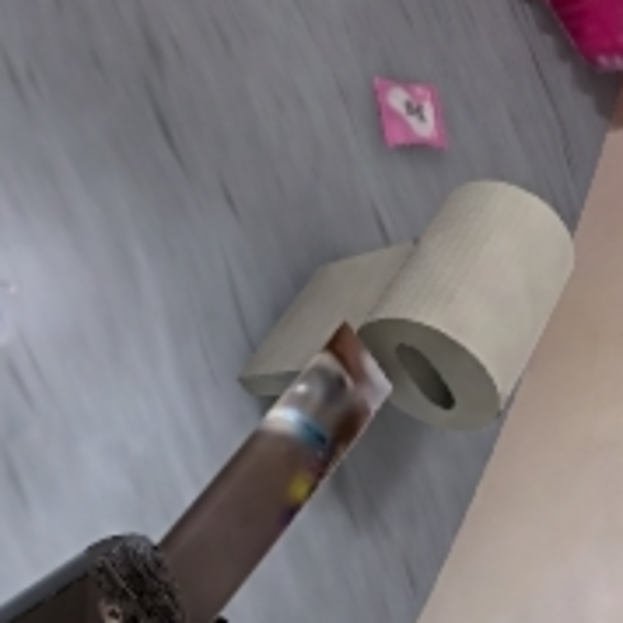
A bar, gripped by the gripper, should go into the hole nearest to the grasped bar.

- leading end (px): [369, 354]
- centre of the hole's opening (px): [425, 377]
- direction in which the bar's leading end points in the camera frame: [0.61, -0.70, 0.37]
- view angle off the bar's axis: 58 deg
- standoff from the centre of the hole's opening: 1.0 mm
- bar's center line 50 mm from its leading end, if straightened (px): [257, 520]
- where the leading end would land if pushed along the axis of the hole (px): [371, 351]
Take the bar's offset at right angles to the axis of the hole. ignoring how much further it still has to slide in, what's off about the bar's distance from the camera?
it's too far
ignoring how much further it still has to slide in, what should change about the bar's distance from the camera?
make it closer
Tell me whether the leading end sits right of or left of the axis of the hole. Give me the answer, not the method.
left
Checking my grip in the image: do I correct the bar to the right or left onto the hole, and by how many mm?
Right, 14.1 mm
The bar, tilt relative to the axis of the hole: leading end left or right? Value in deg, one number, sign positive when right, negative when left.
4
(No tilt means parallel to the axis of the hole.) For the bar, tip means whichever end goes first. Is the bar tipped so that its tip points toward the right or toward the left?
Its tip points toward the right.
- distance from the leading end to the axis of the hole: 14.5 mm
